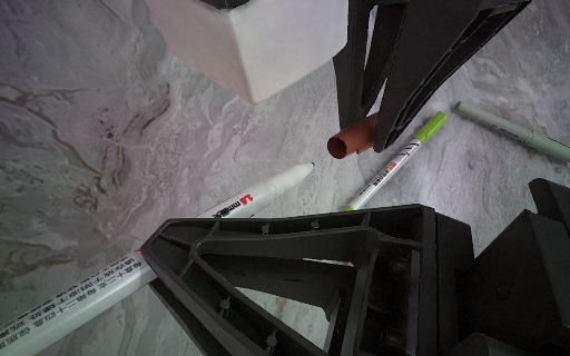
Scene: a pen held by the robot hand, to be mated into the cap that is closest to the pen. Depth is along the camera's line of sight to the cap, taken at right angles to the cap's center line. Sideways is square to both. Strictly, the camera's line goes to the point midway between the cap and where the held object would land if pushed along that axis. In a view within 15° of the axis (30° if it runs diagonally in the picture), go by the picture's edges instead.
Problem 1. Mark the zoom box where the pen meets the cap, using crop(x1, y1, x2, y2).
crop(250, 110, 370, 230)
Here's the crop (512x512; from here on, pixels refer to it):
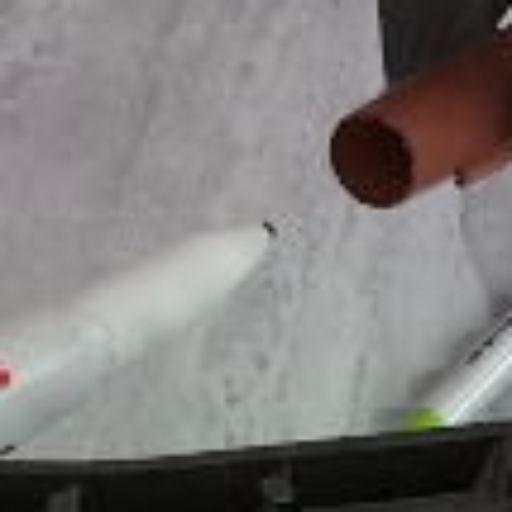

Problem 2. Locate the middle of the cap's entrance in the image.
(371, 160)

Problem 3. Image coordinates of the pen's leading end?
(272, 228)

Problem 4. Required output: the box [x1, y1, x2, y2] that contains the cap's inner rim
[333, 116, 411, 204]

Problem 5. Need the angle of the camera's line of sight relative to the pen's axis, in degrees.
45 deg

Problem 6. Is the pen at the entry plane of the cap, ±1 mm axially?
no

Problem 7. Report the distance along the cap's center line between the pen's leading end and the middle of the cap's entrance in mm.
7.4 mm

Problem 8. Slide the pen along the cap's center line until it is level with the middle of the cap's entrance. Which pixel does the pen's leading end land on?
(314, 204)

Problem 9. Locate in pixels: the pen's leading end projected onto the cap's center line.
(328, 185)

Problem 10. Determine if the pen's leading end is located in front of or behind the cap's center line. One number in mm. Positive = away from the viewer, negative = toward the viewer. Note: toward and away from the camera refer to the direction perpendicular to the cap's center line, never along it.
9.8

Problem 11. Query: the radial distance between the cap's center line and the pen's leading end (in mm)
9.8 mm
